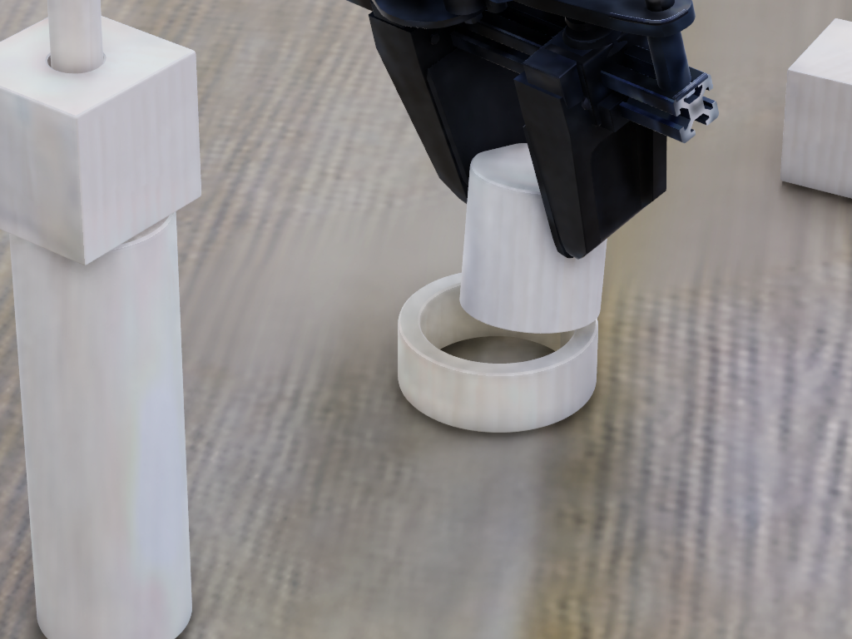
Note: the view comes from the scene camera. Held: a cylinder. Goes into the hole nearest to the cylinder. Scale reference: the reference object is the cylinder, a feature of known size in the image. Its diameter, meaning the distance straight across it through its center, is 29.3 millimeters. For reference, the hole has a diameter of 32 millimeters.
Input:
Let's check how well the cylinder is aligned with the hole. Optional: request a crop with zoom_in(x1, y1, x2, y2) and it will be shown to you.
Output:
zoom_in(310, 100, 700, 490)
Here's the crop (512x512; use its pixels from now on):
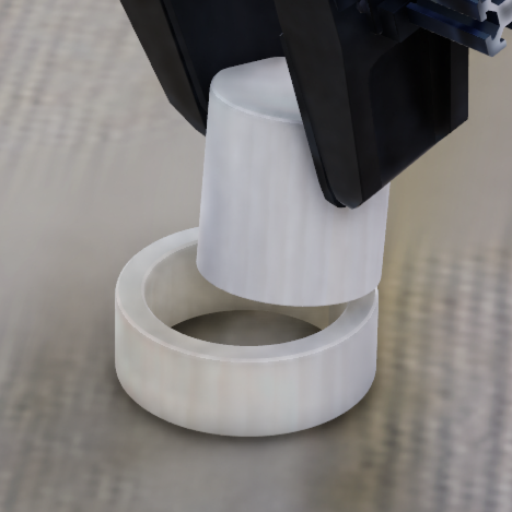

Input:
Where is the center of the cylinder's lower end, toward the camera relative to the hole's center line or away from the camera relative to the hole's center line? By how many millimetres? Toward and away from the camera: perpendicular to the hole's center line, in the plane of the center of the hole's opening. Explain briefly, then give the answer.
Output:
Lower end at (288, 270), hole at (246, 288)
Gap along the axis ≈ 4.5 mm
Pushed straight in, it lands at (288, 294)
Its miss has a component of 5.3 px toward the camera
Scale that way ≈ 3.35 px/mm
Offset = 5.3 / 3.35 = 1.6 mm
=> toward, 1.6 mm

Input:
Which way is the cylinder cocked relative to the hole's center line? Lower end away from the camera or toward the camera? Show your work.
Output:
If it were straight, the cylinder would be seen about 58° from end-on
It's seen about 67° from end-on
Its top leans 67 - 58 = 9° away from the camera, so its lower end points toward the camera
=> toward

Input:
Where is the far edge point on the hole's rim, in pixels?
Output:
(248, 234)

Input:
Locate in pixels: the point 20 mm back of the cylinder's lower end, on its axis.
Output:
(298, 152)

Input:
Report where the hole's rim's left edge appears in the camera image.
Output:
(143, 286)

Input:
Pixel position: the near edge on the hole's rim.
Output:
(245, 344)

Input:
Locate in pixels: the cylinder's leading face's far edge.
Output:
(287, 234)

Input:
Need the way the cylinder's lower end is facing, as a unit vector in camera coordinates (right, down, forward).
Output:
[-0.07, 0.92, 0.39]

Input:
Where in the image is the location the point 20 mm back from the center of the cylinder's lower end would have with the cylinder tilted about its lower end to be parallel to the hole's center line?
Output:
(290, 161)
